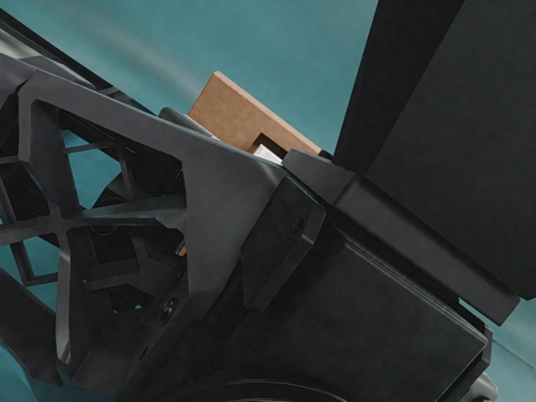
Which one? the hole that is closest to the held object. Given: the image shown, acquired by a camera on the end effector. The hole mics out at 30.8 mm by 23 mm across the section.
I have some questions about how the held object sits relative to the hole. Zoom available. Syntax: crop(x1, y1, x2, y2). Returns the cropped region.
crop(200, 60, 350, 210)
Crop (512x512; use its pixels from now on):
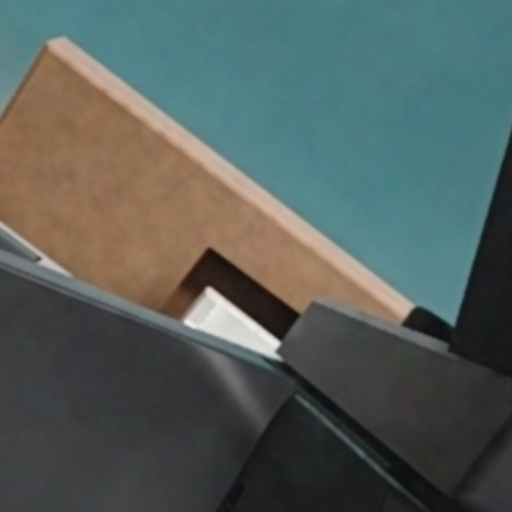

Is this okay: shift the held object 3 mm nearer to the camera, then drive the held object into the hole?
Yes. It's already straight, so go ahead.
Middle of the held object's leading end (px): [201, 387]
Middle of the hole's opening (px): [206, 358]
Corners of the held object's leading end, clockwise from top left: [204, 283], [302, 359], [198, 482], [102, 414]
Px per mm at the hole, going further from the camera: 5.7
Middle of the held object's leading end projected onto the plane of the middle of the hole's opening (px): [203, 374]
